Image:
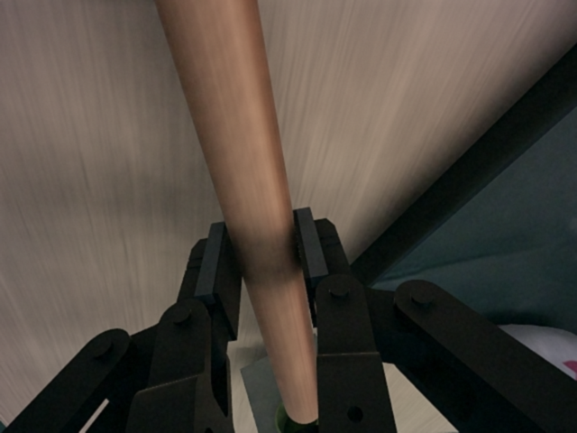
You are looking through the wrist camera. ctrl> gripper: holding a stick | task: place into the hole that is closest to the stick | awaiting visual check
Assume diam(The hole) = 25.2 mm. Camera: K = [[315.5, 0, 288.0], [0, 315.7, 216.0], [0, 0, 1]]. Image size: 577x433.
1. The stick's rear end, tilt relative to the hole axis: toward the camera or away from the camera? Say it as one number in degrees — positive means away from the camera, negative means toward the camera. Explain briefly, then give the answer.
Leading end at [304, 402]
50 mm back along its center line: [292, 354]
If it were straight, that would be at [290, 361]
The difference has a component of 5.7 px away from the camera
At about 1.94 px/mm, that's 5.7 / 1.94 = 2.9 mm
Its rear end leans asin(2.9 / 50) = 3° that way, so its leading end points toward the camera
Answer: 3
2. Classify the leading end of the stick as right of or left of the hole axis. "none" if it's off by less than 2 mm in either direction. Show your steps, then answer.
Leading end at [304, 402], hole at [296, 416]
Gap along the axis ≈ 17.9 mm
Pushed straight in, it lands at [308, 414]
Its miss has a component of 11.6 px right
Scale that way ≈ 1.65 px/mm
Offset = 11.6 / 1.65 = 7.0 mm
Answer: right
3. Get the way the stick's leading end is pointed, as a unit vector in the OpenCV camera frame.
[0.14, 0.81, 0.57]
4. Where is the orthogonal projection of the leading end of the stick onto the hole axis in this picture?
[292, 405]
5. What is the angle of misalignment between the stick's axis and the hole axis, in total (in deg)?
4°
